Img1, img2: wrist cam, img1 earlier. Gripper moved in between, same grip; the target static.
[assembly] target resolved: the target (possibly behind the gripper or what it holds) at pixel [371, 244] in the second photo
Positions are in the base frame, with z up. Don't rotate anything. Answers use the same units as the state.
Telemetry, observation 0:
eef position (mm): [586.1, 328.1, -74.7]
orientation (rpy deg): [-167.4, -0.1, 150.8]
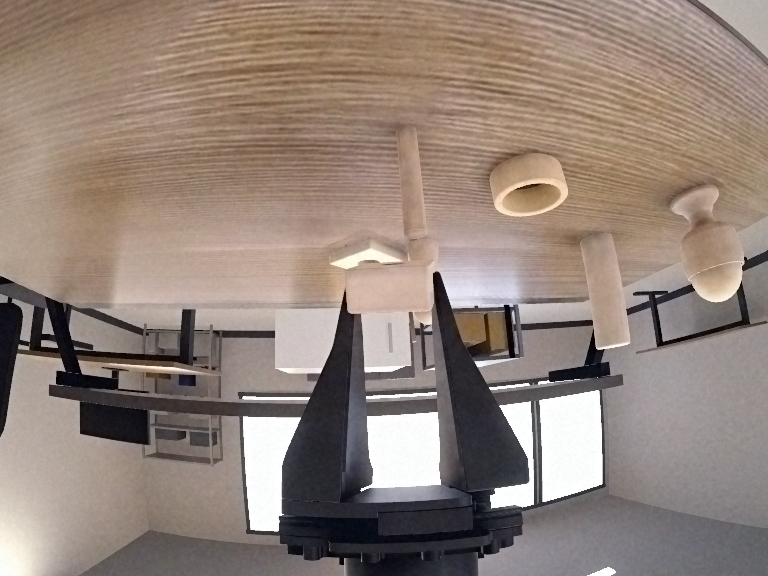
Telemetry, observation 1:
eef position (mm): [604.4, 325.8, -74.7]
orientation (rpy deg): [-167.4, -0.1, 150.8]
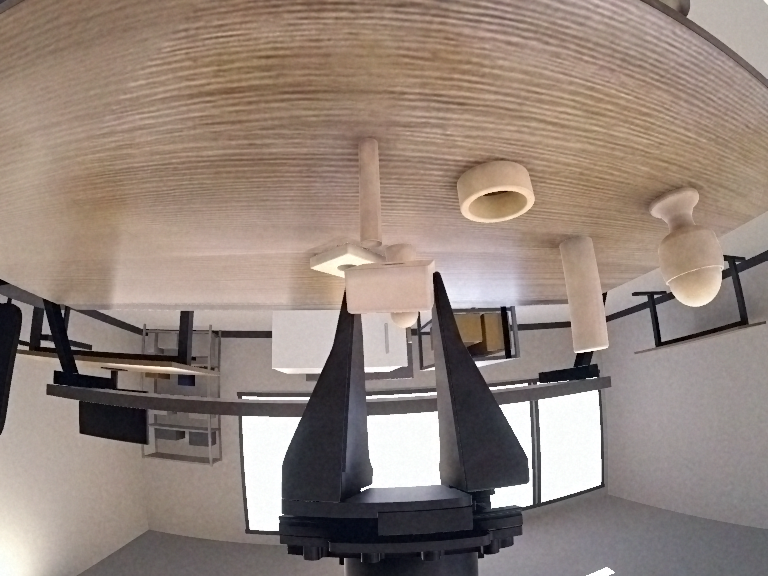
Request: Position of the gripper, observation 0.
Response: [586.1, 328.1, -74.7]
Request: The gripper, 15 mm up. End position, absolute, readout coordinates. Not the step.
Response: [604.4, 325.8, -59.7]
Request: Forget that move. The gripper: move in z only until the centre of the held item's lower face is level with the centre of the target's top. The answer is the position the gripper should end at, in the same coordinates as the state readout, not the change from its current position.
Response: [604.4, 325.8, -84.0]
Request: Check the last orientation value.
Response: [-167.4, -0.1, 150.8]
